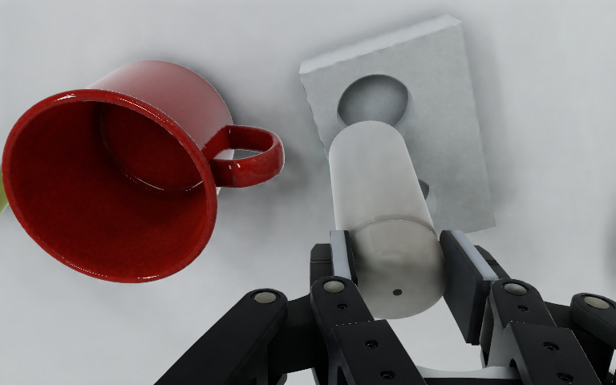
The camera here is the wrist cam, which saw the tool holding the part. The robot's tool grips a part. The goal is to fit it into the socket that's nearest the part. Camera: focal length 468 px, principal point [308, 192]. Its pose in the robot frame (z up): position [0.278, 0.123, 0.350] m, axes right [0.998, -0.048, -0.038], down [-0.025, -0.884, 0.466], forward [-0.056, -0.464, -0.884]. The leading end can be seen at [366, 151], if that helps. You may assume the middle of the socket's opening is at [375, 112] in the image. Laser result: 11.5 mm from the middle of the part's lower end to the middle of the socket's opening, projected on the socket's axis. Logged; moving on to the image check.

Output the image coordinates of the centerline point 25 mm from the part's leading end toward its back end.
[373, 183]
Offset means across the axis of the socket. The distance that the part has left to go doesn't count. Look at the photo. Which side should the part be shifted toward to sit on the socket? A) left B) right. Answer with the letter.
B
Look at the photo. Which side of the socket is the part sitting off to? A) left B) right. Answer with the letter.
A
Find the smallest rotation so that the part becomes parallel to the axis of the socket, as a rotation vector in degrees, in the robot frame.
[-11, -3, 0]
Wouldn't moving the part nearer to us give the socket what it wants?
Yes
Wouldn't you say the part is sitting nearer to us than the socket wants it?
No
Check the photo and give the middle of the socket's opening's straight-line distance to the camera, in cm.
23.5 cm
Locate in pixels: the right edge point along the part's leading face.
[403, 142]
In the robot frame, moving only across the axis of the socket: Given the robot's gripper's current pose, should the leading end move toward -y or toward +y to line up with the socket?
+y
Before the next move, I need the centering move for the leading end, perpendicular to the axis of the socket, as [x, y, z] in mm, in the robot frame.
[5.0, 15.7, 0.0]
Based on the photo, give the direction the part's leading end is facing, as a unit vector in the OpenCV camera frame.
[-0.02, -0.62, 0.78]
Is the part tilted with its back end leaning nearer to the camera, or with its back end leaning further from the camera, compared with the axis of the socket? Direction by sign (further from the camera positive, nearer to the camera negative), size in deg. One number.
11
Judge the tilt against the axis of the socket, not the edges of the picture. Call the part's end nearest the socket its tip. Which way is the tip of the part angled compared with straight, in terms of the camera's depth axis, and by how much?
Toward the camera, 11°
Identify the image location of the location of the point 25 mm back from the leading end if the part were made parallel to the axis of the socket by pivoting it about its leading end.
[370, 174]
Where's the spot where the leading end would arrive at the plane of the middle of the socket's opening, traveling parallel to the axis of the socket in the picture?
[365, 143]
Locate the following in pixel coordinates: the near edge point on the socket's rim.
[367, 75]
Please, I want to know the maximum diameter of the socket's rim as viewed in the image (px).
79
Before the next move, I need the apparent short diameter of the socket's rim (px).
73
